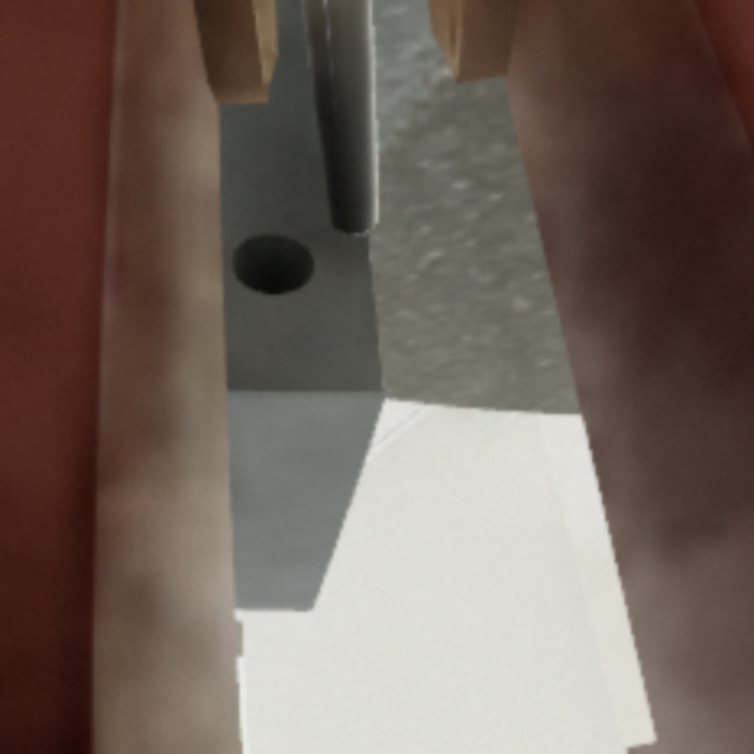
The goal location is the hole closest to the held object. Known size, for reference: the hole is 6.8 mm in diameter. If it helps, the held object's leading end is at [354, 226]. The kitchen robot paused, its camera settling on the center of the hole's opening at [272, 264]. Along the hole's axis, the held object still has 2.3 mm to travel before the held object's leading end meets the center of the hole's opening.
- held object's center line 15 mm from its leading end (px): [346, 119]
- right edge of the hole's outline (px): [314, 270]
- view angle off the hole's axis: 36°
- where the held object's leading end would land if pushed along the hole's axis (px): [351, 241]
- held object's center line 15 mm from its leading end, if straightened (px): [377, 117]
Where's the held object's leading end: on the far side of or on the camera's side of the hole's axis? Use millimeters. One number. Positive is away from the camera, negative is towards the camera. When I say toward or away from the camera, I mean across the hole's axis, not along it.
3.9
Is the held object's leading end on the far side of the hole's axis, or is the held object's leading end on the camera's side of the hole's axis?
far side
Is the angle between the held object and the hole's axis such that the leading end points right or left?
right
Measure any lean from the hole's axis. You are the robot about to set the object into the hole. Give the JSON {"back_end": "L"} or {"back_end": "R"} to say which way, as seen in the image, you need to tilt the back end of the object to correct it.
{"back_end": "R"}
